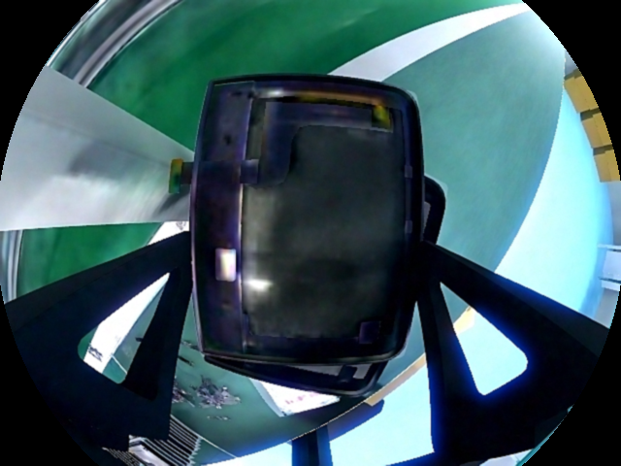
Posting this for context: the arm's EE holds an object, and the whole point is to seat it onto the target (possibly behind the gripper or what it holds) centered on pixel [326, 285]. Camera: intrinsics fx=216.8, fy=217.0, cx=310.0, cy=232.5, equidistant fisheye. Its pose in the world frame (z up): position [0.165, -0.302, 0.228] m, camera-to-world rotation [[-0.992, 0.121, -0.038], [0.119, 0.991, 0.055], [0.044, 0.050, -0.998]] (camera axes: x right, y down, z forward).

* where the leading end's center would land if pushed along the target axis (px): (307, 219)

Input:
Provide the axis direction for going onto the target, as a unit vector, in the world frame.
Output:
[0.00, 0.00, -1.00]

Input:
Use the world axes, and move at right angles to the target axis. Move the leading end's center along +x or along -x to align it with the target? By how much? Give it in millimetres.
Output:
-x, 4.8 mm
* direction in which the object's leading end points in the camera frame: [-0.03, -0.06, 1.00]

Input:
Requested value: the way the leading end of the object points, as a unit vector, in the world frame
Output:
[-0.01, -0.01, -1.00]
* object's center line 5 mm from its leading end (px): (307, 219)
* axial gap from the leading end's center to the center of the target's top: 3.5 mm
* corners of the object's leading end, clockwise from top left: (208, 81), (416, 92), (403, 357), (199, 351)

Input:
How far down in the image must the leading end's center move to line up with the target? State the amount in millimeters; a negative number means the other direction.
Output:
+27.4

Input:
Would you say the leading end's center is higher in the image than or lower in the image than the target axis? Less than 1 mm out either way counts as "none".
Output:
higher
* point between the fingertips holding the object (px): (306, 250)
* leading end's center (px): (307, 219)
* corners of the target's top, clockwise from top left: (268, 118), (450, 188), (367, 399), (202, 361)
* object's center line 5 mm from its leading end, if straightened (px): (307, 219)

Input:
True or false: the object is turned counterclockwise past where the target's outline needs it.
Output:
True
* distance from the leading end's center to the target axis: 28.5 mm
